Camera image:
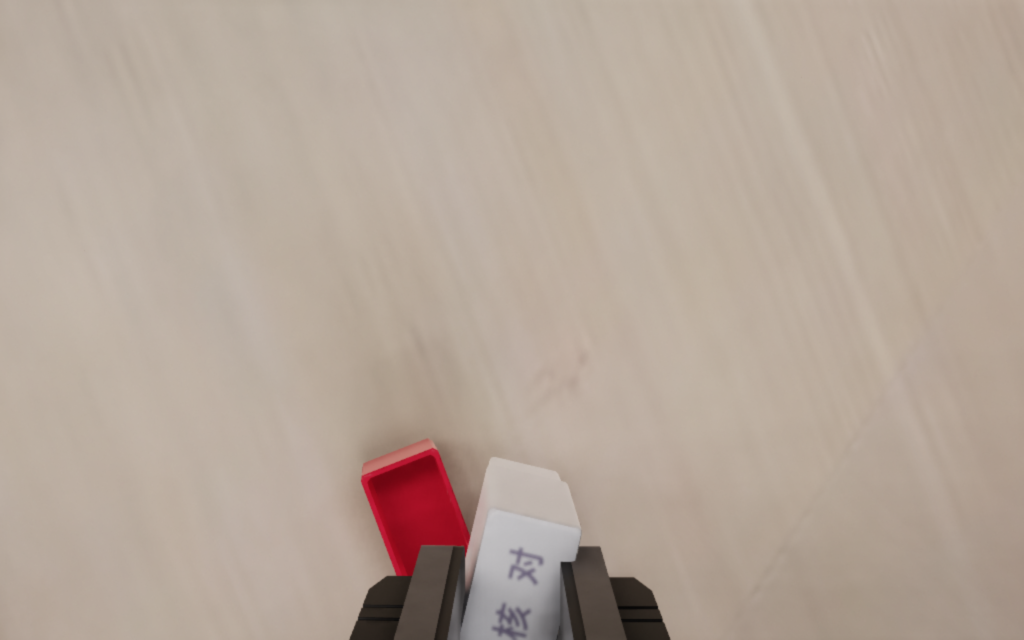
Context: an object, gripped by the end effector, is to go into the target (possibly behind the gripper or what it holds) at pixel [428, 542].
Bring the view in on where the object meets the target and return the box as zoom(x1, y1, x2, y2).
zoom(260, 210, 690, 640)
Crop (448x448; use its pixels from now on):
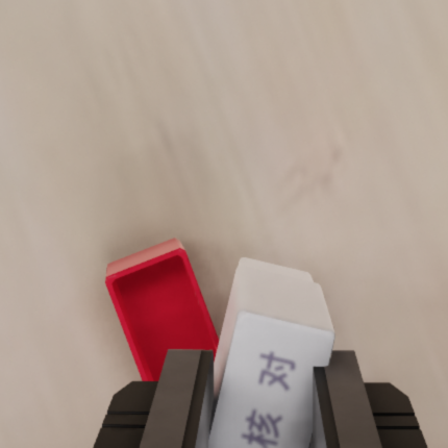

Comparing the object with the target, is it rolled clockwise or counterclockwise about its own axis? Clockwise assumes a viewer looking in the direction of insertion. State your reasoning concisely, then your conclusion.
Across its leading end, its midline runs from [220, 338] to [292, 355]
Matched to the target, that would run from [222, 360] to [290, 334]
So it's rolled about 34° clockwise
Answer: Clockwise

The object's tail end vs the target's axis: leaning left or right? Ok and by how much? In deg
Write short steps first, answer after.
Leading end at [256, 347]
50 mm back along its center line: [259, 413]
If it were straight, that would be at [299, 414]
The difference has a component of 40.1 px left
At about 6.38 px/mm, that's 40.1 / 6.38 = 6.3 mm
Its tail end leans asin(6.3 / 50) = 7° that way, so its leading end points right
Answer: Left, 7°

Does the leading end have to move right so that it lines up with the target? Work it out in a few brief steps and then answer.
Leading end at [256, 347], target at [175, 346]
Gap along the axis ≈ 4.0 mm
Pushed straight in, it lands at [253, 343]
Its miss has a component of 78.4 px right
Scale that way ≈ 4.82 px/mm
Offset = 78.4 / 4.82 = 16.3 mm
Answer: No

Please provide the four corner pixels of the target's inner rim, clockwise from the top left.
[109, 280], [181, 252], [240, 410], [169, 440]

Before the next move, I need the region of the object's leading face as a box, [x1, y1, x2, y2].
[201, 256, 311, 438]

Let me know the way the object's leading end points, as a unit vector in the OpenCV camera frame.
[-0.01, 0.03, 1.00]
